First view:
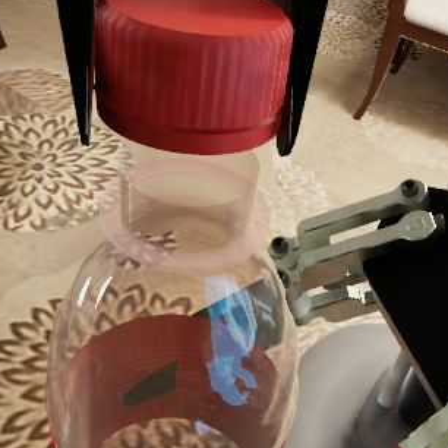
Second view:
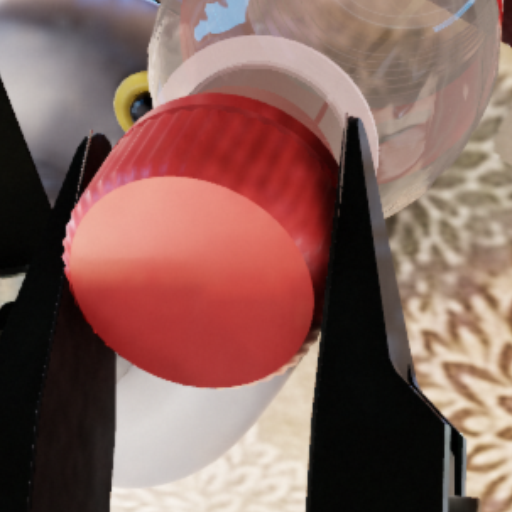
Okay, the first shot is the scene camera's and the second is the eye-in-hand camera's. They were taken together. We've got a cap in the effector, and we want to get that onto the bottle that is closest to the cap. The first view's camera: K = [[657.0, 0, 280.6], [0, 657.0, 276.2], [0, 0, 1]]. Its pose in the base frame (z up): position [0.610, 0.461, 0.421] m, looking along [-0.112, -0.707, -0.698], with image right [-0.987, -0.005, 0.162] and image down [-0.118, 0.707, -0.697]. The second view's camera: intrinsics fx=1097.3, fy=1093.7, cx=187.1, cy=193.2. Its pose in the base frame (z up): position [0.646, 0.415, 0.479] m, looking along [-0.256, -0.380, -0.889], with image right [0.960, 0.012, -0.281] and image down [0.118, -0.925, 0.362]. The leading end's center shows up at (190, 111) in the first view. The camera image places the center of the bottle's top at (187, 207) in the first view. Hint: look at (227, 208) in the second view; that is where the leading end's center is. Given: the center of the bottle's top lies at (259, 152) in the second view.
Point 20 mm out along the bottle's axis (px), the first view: (194, 116)
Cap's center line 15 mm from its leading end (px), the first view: (196, 21)
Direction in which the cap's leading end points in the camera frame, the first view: [-0.15, 0.78, 0.60]
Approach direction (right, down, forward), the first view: [-0.16, 0.70, 0.70]
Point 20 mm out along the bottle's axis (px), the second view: (222, 206)
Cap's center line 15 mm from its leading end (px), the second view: (194, 275)
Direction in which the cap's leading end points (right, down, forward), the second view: [0.27, -0.48, 0.84]
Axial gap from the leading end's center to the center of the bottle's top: 21 mm
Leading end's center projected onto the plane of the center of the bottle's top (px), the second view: (264, 151)
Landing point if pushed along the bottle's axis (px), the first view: (182, 207)
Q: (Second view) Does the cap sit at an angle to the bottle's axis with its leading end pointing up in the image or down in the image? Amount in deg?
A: Up, 7°
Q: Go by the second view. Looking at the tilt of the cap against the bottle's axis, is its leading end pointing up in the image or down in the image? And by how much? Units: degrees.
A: Up, 7°
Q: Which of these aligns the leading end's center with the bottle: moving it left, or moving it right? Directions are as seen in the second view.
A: Left
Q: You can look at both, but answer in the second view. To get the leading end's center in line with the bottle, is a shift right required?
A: No
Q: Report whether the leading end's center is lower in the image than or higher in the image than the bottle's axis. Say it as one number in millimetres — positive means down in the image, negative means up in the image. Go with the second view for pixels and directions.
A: 0
